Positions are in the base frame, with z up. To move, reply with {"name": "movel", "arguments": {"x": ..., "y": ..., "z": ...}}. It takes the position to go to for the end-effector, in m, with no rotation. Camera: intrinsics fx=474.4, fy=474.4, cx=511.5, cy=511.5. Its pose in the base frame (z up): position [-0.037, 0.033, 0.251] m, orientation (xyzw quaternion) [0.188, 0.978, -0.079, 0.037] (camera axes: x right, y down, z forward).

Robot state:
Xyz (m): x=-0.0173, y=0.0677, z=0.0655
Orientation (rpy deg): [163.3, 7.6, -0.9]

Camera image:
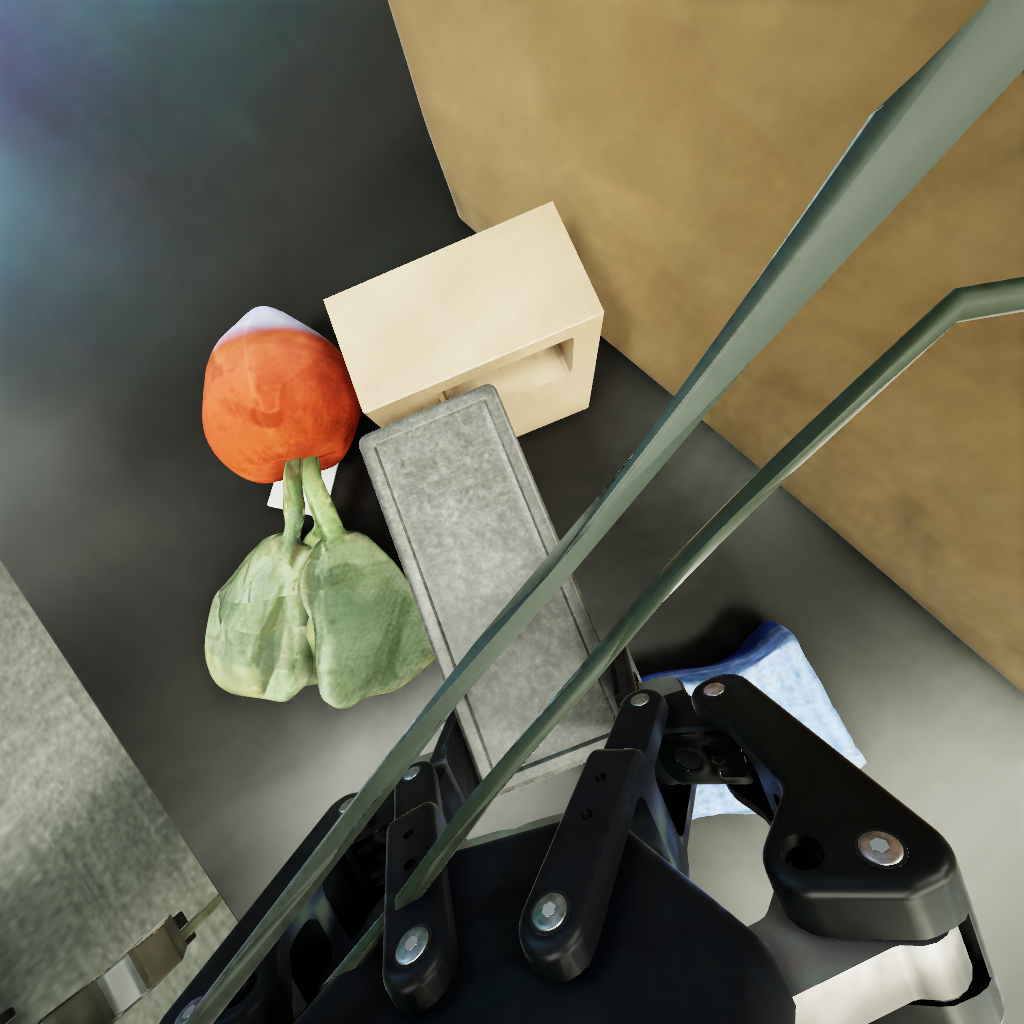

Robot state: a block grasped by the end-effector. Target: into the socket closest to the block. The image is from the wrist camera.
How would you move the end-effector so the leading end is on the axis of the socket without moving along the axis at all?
{"name": "movel", "arguments": {"x": -0.0501, "y": 0.0677, "z": 0.0552}}

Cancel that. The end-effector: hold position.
{"name": "movel", "arguments": {"x": -0.0173, "y": 0.0677, "z": 0.0655}}
